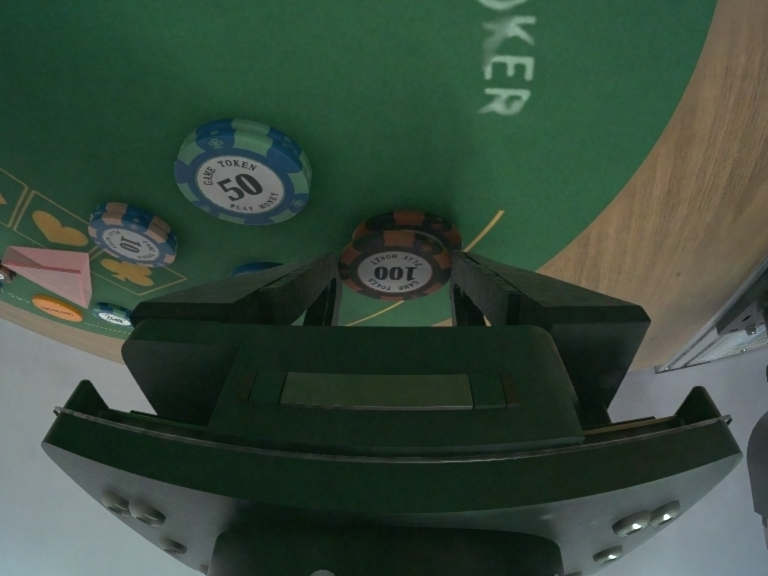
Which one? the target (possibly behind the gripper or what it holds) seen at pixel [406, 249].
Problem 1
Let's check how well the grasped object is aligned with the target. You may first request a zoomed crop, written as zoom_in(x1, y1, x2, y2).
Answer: zoom_in(270, 200, 510, 440)
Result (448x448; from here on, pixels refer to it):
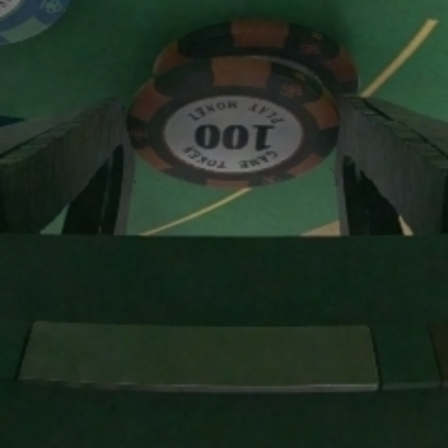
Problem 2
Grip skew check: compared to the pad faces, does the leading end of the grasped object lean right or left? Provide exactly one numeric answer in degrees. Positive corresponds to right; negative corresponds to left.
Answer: 0
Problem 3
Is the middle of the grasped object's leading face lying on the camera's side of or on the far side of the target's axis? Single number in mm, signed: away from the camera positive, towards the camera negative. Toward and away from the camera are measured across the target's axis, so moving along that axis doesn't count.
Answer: 0.0
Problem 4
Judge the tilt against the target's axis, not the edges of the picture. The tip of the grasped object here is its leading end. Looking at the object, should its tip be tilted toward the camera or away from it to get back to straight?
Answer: toward
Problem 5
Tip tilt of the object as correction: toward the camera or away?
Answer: As correction, the tip should be tilted 7° toward the camera.
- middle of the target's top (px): [255, 93]
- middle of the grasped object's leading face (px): [233, 123]
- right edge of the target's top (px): [359, 94]
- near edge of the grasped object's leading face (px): [231, 54]
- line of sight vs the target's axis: 60°
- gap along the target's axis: 6.6 mm
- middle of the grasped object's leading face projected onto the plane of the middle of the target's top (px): [233, 93]
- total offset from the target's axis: 4.2 mm
